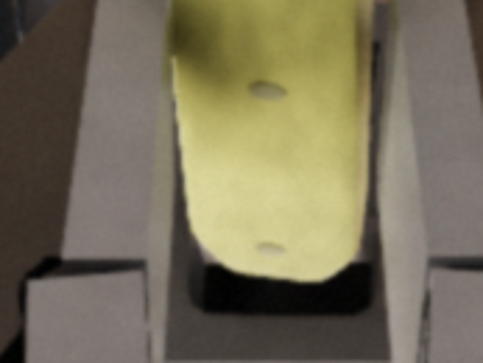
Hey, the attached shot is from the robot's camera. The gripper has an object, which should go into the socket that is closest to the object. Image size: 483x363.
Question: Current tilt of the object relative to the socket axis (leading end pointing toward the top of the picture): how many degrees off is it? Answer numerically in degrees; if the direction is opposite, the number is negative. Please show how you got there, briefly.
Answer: Leading end at (280, 250)
50 mm back along its center line: (278, 88)
If it were straight, that would be at (270, 145)
The difference has a component of 58.3 px toward the top of the picture
At about 9.21 px/mm, that's 58.3 / 9.21 = 6.3 mm
Its back end leans asin(6.3 / 50) = 7° that way, so its leading end points toward the bottom of the picture
Final answer: -7

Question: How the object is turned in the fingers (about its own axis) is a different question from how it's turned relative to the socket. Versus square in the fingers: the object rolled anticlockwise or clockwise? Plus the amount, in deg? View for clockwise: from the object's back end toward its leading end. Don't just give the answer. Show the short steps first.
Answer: Across its leading end, its midline runs from (229, 243) to (331, 256)
Square in the fingers, that would run from (228, 251) to (332, 249)
So it's rolled about 9° clockwise
Final answer: 9° clockwise

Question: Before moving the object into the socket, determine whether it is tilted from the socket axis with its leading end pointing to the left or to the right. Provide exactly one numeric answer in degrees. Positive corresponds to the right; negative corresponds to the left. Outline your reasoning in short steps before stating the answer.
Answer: Leading end at (280, 250)
50 mm back along its center line: (278, 88)
If it were straight, that would be at (270, 145)
The difference has a component of 6.0 px to the right
At about 9.62 px/mm, that's 6.0 / 9.62 = 0.6 mm
Its back end leans asin(0.6 / 50) = 1° that way, so its leading end points to the left
Final answer: -1

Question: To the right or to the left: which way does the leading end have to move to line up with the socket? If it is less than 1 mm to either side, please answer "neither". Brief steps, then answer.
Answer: Leading end at (280, 250), socket at (283, 265)
Gap along the axis ≈ 10.7 mm
Pushed straight in, it lands at (281, 266)
Its miss has a component of 1.7 px to the left
Scale that way ≈ 7.24 px/mm
Offset = 1.7 / 7.24 = 0.2 mm
Final answer: neither

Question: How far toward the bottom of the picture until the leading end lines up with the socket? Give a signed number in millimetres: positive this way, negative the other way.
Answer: -0.2

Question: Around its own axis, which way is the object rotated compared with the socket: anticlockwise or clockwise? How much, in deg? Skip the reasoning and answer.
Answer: 7° clockwise
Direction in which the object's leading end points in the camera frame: [-0.08, 0.50, 0.86]
